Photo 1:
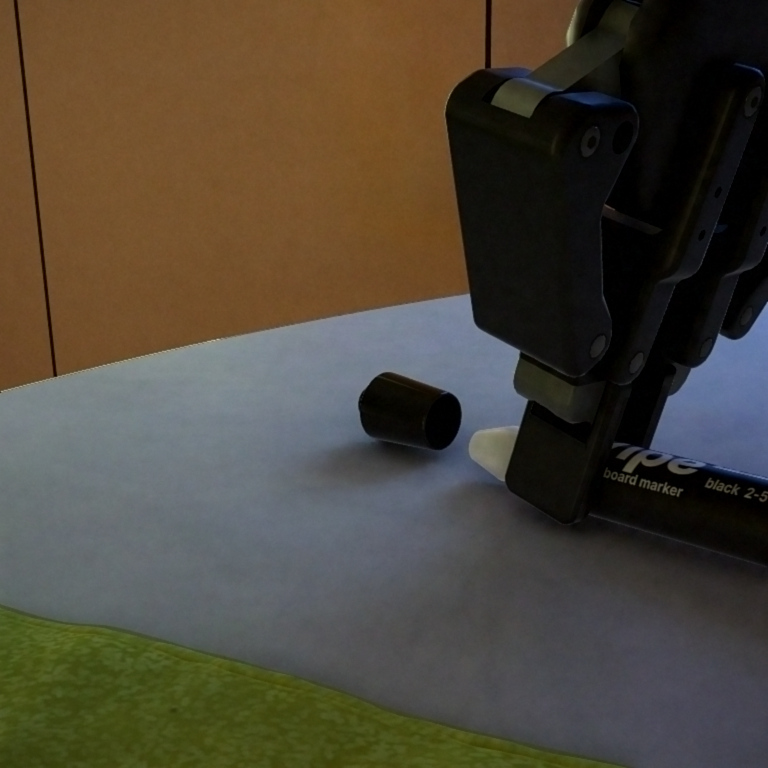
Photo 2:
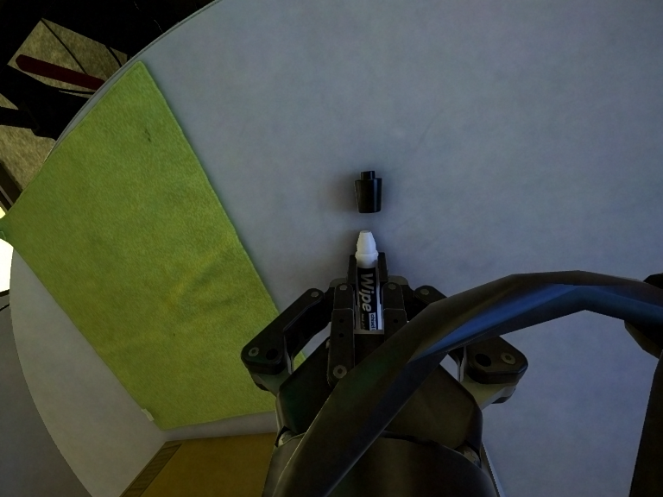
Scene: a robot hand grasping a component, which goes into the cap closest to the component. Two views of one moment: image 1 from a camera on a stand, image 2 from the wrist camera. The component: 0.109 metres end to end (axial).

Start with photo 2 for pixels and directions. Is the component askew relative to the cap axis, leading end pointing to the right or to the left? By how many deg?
0 degrees

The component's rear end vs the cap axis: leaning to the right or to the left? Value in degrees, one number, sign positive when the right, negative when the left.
0

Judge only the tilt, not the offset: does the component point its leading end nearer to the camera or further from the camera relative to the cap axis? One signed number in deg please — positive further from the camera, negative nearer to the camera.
1

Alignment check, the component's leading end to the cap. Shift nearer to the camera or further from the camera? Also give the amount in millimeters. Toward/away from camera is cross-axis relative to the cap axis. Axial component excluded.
Nearer, 2.3 mm

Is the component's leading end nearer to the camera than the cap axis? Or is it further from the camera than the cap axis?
Further

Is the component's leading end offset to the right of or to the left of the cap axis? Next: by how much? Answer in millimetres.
Left, 3.9 mm

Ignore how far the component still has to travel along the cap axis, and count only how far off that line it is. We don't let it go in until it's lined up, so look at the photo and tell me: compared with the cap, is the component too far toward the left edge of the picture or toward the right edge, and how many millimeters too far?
Toward the left edge, 3.9 mm
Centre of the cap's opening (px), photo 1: [443, 421]
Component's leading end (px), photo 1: [478, 445]
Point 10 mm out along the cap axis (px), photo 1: [471, 429]
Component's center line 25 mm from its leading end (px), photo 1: [557, 466]
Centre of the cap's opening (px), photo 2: [369, 211]
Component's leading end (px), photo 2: [365, 231]
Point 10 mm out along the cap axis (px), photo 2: [370, 224]
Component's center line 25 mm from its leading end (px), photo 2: [367, 262]
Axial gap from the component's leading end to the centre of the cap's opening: 15.7 mm
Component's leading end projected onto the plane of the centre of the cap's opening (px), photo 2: [364, 211]
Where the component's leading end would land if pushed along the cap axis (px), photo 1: [433, 432]

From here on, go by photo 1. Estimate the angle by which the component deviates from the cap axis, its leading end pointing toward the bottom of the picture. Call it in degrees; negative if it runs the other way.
1

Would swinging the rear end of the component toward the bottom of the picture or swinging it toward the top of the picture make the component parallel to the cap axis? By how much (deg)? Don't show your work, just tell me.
Down, 1 degree
